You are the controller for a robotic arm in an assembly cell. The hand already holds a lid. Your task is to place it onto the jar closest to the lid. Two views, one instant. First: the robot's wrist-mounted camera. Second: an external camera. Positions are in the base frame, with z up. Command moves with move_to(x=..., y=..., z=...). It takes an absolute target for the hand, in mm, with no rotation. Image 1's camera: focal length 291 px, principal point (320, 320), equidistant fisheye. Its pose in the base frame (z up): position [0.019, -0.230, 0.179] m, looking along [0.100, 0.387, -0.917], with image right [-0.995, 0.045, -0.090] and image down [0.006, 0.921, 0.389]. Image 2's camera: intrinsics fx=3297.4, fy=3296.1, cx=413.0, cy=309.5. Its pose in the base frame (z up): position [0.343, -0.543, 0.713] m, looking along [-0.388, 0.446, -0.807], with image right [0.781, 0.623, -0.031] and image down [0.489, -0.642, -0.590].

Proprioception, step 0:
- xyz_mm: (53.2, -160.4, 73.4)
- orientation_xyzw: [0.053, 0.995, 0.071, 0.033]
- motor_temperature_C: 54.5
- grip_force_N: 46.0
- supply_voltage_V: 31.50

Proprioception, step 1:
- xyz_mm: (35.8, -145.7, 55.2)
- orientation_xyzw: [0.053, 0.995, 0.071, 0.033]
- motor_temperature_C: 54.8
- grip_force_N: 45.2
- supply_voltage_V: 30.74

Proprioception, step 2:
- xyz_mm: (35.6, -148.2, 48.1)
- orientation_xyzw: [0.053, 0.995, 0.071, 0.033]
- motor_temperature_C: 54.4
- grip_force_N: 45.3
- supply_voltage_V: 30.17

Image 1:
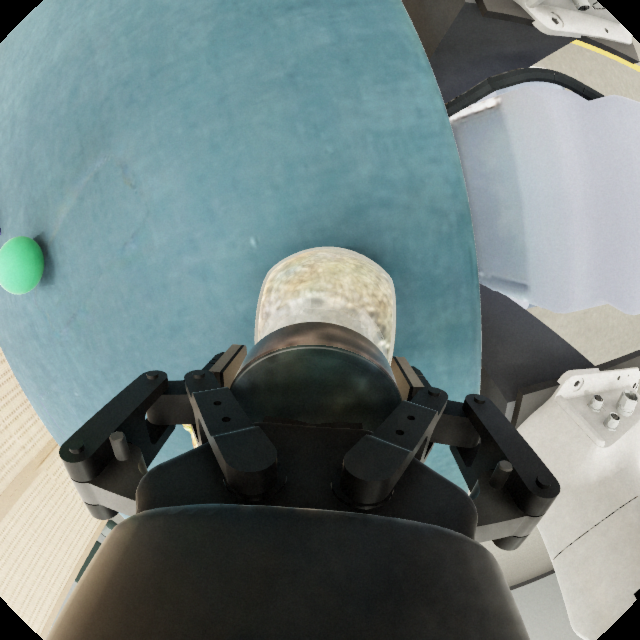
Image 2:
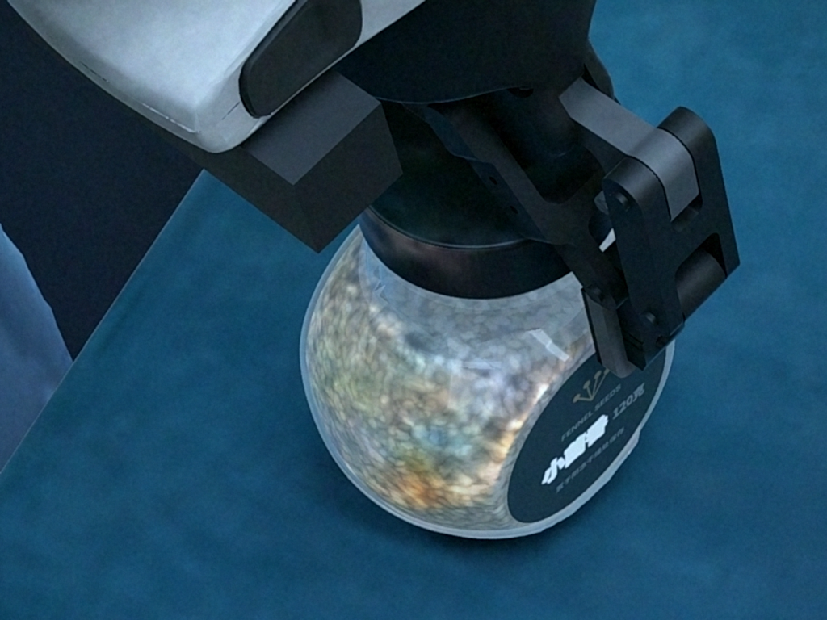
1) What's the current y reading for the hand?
-148.2

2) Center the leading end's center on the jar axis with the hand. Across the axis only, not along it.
move_to(x=35.7, y=-149.6, z=48.1)
